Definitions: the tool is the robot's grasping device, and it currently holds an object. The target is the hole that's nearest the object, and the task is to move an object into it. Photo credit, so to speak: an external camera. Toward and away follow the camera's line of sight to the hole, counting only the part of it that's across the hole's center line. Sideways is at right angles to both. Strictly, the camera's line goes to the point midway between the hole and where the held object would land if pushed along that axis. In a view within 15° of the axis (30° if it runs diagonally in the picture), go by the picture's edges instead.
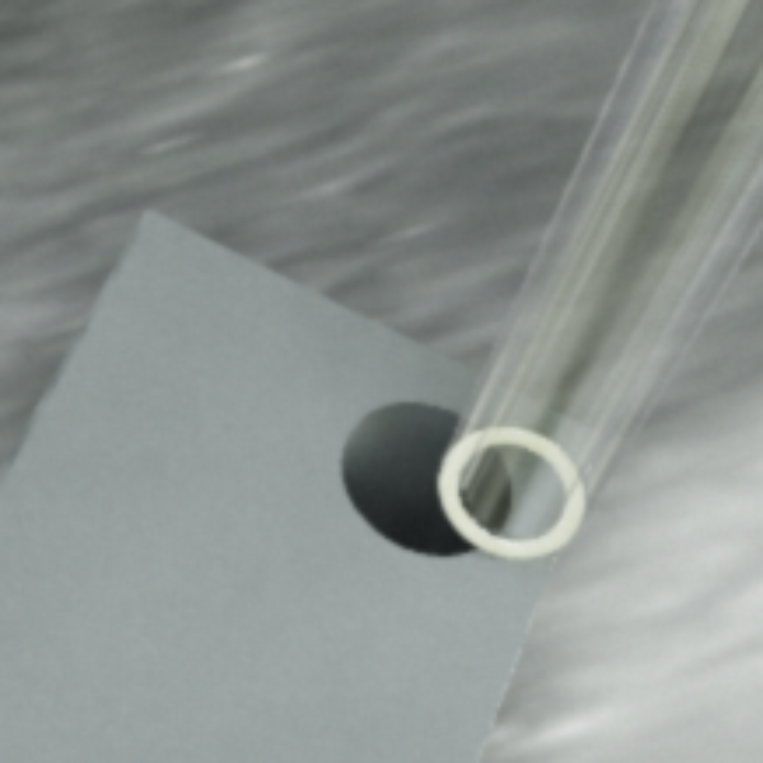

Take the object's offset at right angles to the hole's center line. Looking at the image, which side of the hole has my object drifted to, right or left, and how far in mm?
Right, 5.4 mm
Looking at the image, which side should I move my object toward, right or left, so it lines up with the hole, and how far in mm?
Left, 5.4 mm
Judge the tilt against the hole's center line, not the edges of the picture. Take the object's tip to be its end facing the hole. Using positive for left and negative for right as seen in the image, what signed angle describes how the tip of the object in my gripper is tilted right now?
-3.6°
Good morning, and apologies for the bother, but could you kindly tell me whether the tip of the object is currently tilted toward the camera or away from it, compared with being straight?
Away
